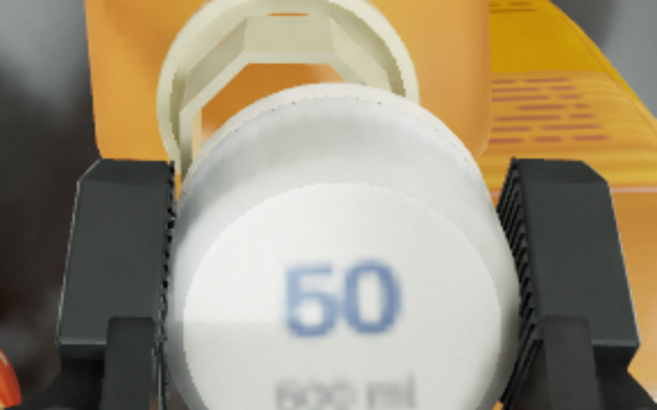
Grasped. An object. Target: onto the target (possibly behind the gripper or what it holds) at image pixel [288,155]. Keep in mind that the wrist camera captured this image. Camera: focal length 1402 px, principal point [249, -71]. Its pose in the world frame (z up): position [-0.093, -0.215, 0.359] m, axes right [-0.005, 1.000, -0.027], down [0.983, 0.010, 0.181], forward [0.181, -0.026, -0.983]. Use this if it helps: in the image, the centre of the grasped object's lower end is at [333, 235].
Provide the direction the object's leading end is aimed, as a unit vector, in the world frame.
[-0.01, 0.00, -1.00]
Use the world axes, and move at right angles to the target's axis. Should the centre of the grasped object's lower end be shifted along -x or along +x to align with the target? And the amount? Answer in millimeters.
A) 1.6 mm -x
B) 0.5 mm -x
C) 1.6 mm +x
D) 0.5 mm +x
A
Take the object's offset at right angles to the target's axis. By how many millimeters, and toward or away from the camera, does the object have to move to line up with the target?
1.8 mm toward the camera.
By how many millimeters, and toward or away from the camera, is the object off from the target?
1.8 mm away from the camera.
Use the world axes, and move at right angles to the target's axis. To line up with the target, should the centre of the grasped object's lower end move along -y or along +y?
-y
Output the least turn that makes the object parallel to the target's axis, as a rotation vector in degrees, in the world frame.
[0, -1, 0]
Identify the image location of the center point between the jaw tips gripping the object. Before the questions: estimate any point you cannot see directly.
[336, 192]
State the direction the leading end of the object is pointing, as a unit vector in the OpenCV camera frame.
[0.02, -0.19, 0.98]
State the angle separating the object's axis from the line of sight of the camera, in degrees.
24
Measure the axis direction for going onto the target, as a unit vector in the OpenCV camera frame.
[0.03, -0.18, 0.98]
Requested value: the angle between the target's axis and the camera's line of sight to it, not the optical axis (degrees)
20
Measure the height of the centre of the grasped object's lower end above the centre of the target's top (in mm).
19.2
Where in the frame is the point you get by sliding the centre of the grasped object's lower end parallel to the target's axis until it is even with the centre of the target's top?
[328, 169]
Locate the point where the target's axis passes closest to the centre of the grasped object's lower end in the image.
[288, 220]
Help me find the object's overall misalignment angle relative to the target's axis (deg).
1
